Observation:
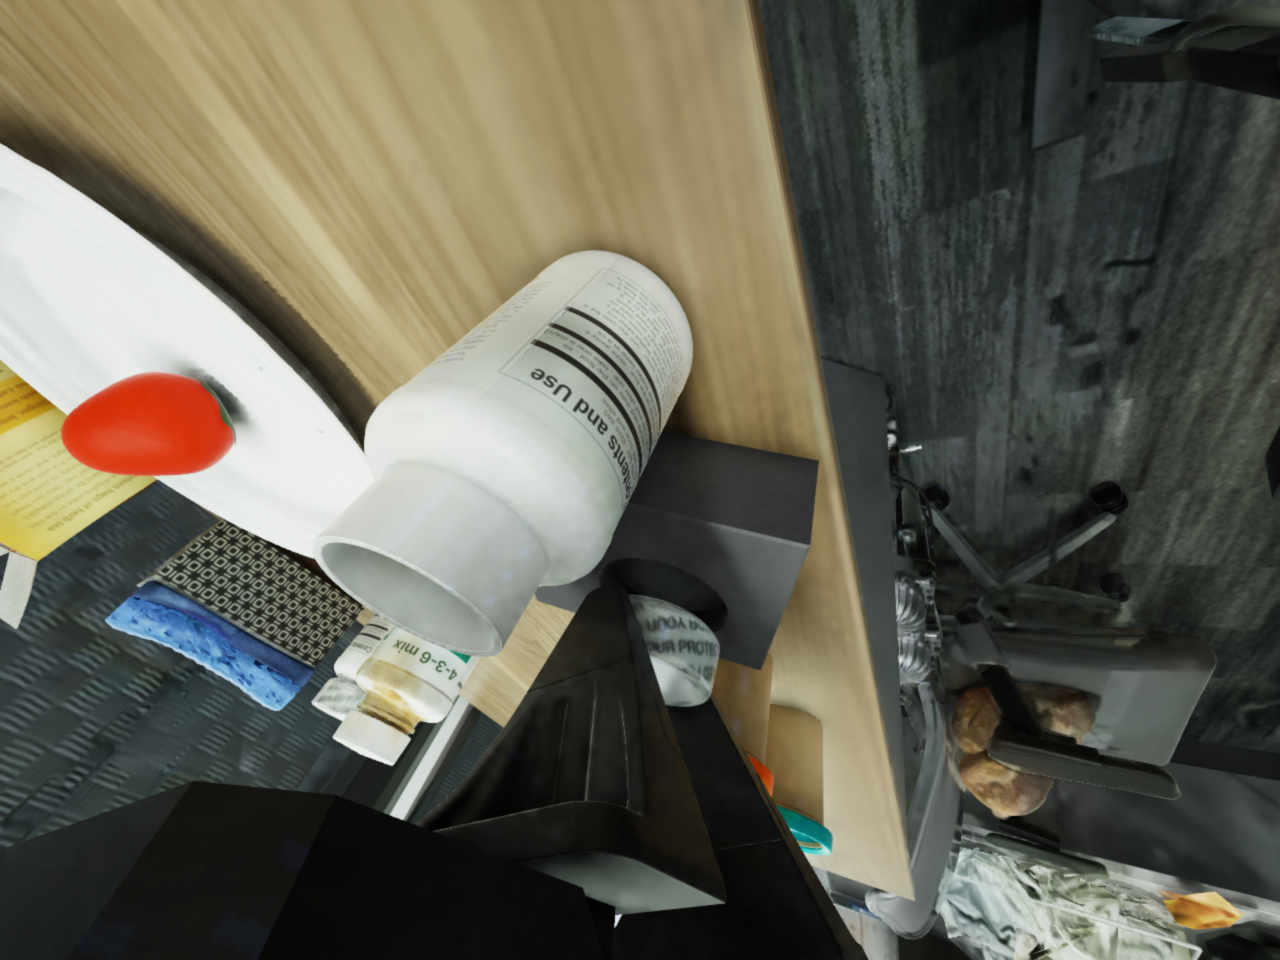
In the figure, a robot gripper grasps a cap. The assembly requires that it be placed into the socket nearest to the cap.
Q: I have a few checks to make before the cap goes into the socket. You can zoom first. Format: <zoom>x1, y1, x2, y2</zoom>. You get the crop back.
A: <zoom>540, 480, 810, 750</zoom>
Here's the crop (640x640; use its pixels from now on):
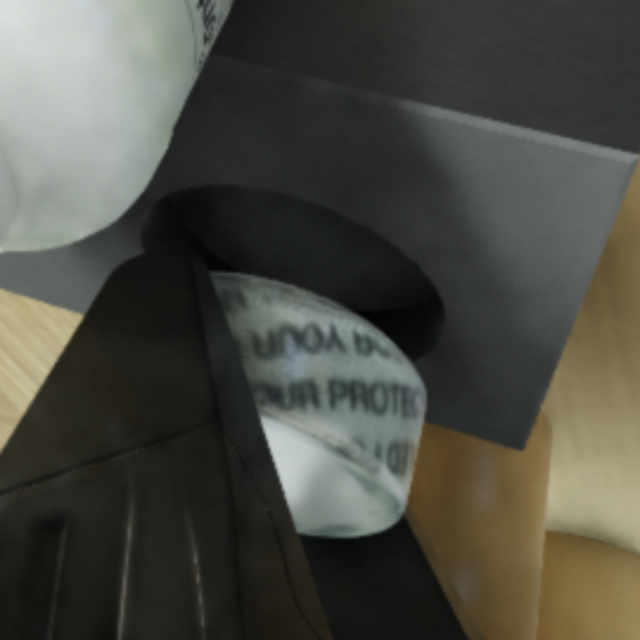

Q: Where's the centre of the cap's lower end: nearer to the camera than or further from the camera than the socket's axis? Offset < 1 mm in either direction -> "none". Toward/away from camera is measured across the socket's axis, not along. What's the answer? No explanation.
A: nearer

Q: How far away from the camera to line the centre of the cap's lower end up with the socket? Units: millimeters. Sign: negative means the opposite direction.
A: 3
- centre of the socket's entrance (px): (287, 283)
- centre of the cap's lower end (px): (276, 346)
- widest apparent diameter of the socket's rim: 322 px
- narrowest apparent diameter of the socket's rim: 152 px
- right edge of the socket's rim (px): (440, 340)
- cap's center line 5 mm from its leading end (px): (265, 383)
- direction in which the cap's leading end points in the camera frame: [0.29, -0.70, 0.65]
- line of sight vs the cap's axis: 65 degrees
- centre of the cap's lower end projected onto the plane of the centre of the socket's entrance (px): (299, 278)
